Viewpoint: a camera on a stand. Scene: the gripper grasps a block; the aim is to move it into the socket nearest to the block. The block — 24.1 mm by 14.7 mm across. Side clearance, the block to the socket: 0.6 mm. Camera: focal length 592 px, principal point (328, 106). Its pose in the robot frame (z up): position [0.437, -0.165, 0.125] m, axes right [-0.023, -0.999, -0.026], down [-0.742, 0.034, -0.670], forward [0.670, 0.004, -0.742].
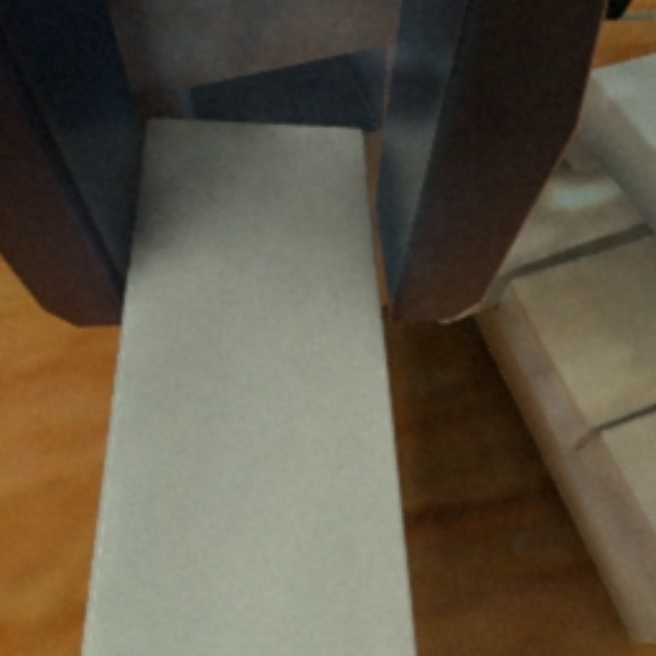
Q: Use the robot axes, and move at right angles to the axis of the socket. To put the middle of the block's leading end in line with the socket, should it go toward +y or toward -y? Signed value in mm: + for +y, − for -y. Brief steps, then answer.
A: Move to the right ≈ 5.7 mm, along [0.25, -0.97, 0.08]
Move further from the camera ≈ -0.4 mm, along [0.02, -0.08, -1.00]
y: 5.7 × -0.97 + -0.4 × -0.08 = -5.5 mm
So: -5.5
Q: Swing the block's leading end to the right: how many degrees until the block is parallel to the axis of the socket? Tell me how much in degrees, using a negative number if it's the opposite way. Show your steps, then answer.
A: Leading end at (253, 152)
30 mm back along its center line: (250, 433)
If it were straight, that would be at (317, 409)
The difference has a component of 76.5 px to the left
At about 11.13 px/mm, that's 76.5 / 11.13 = 6.9 mm
Its tail end leans asin(6.9 / 30) = 13° that way, so its leading end points to the right
So: -13
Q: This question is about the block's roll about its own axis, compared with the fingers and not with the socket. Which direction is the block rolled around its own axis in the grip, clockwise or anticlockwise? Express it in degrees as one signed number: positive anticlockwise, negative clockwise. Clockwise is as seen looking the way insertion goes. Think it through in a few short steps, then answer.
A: Across its leading end, its midline runs from (150, 148) to (349, 156)
Square in the fingers, that would run from (153, 156) to (352, 147)
So it's rolled about 10° clockwise
So: -10
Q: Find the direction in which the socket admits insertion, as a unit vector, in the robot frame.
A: [0.97, 0.25, 0.00]
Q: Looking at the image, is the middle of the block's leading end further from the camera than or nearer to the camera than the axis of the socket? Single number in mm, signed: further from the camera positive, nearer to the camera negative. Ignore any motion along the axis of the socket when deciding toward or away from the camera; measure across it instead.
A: +0.4
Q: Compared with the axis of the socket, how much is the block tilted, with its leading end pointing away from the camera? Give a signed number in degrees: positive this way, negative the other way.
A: -9
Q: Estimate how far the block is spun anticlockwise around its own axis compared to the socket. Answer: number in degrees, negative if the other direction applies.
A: -11
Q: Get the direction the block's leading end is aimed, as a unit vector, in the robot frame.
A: [0.98, 0.03, 0.17]
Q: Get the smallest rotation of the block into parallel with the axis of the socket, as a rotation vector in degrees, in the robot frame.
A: [-2, 10, 13]
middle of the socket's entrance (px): (289, 112)
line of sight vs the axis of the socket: 49 deg
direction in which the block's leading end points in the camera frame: [-0.06, -0.84, 0.53]
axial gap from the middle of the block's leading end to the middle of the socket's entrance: 4.3 mm
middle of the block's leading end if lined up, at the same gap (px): (297, 137)
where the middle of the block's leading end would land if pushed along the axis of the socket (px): (246, 126)
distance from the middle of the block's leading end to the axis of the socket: 5.7 mm
